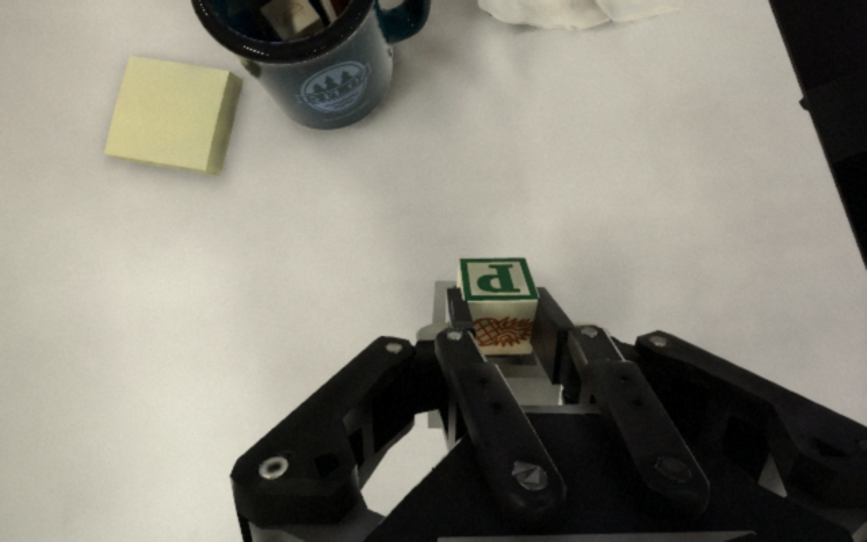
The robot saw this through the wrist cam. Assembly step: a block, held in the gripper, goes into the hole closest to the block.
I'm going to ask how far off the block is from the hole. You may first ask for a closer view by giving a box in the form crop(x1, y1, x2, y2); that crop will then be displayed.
crop(430, 250, 570, 390)
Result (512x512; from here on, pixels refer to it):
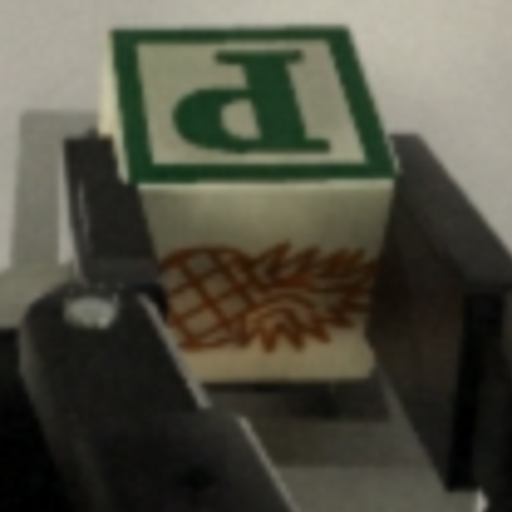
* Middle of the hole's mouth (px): [227, 340]
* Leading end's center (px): [224, 294]
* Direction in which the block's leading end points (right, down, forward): [0.00, 0.81, 0.58]
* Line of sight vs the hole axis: 60°
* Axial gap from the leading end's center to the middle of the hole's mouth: 5 mm
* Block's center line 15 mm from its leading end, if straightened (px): [231, 181]
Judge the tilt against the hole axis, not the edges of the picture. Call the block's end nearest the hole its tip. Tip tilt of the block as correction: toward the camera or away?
As correction, the tip should be tilted 15° toward the camera.
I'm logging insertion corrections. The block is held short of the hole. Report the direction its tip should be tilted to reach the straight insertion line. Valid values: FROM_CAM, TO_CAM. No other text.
TO_CAM
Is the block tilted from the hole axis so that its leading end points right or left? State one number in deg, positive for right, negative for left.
-2
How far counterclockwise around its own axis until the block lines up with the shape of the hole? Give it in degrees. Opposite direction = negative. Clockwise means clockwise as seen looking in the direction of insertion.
-3
